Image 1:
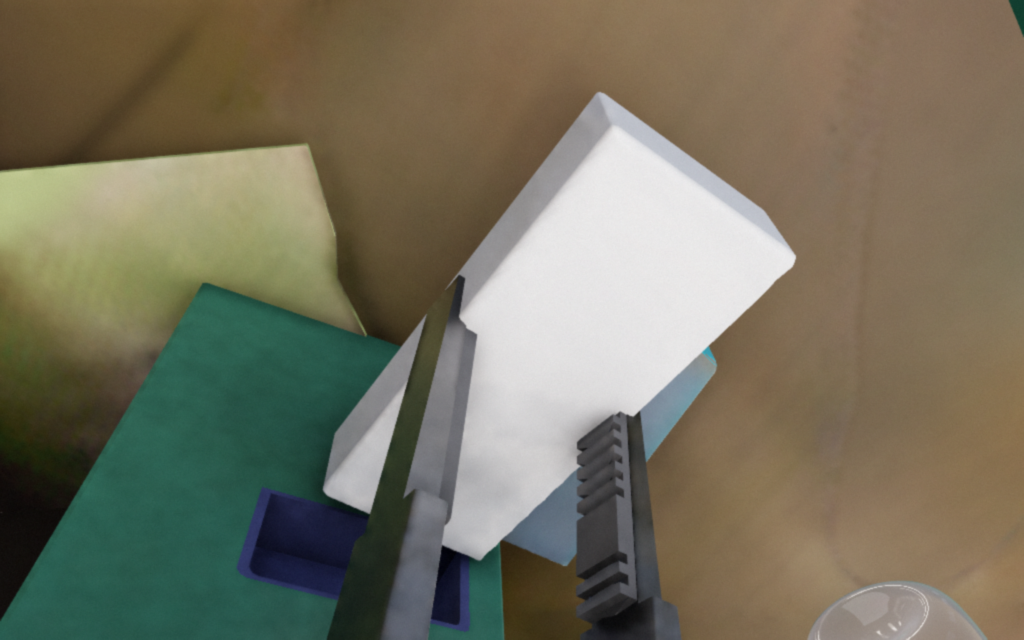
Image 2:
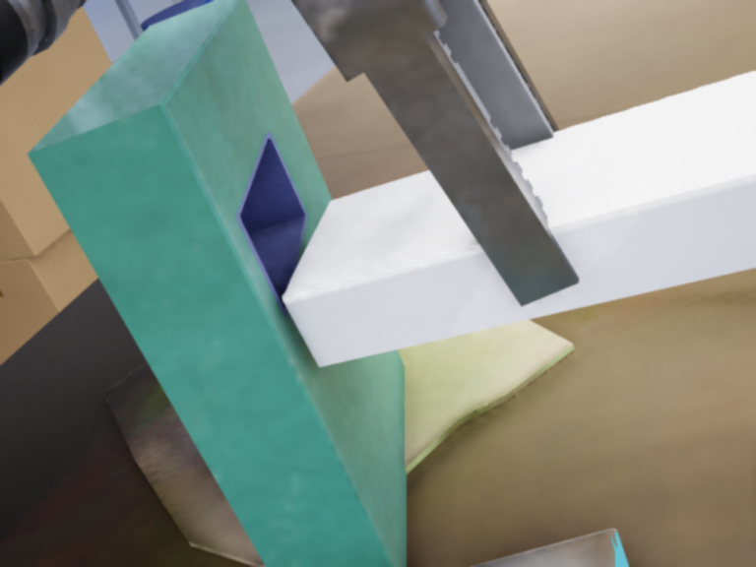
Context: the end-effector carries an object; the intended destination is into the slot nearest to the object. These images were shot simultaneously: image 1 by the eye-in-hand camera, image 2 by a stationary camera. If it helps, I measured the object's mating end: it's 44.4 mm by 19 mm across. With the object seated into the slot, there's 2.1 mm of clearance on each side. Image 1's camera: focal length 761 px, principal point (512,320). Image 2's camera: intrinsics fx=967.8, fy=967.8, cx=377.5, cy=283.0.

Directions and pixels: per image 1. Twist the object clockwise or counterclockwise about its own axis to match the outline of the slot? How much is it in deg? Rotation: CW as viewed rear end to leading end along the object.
1° clockwise

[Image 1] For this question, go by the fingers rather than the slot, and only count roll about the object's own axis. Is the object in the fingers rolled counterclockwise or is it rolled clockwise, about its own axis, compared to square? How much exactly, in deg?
1° counterclockwise

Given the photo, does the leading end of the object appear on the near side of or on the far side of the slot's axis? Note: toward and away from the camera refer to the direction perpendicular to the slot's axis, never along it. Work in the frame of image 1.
far side

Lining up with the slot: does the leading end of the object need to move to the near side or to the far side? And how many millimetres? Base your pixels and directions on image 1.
16.8 mm to the near side

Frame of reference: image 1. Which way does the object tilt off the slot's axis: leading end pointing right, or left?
left

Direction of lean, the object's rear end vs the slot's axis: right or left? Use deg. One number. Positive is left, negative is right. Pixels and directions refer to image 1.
-10

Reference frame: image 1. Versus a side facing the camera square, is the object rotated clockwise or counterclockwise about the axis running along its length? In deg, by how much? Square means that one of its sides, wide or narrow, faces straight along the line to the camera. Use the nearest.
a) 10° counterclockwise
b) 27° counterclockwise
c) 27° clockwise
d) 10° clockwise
b

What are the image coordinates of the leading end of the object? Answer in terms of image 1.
(405,501)

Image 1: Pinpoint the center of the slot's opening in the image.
(363,558)

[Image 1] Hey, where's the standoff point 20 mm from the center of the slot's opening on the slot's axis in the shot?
(394,500)

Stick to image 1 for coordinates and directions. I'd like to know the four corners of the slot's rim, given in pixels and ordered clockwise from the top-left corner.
(270,493), (460,546), (459,626), (246,573)

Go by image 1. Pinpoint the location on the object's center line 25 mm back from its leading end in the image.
(460,438)

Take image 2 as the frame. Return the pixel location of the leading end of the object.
(322,278)

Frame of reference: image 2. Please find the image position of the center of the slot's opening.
(276,215)

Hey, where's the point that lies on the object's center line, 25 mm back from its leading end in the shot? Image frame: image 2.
(421,250)

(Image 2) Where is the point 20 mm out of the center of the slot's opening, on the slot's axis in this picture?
(356,188)

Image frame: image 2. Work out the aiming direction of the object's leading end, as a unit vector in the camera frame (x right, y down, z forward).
[-0.90, 0.24, 0.36]

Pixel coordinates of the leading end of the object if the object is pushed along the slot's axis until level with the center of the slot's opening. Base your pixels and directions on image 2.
(299,285)

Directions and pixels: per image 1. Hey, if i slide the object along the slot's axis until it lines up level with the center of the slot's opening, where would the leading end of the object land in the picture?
(397,516)

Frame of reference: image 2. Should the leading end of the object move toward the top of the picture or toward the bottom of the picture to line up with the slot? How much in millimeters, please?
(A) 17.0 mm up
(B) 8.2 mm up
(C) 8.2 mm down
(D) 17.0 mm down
A

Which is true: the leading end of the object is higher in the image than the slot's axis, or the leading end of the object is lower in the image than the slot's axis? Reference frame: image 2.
lower

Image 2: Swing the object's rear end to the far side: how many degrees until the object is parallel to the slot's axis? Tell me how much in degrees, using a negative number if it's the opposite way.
+10

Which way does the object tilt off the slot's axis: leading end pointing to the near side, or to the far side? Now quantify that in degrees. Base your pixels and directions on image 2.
10° to the far side
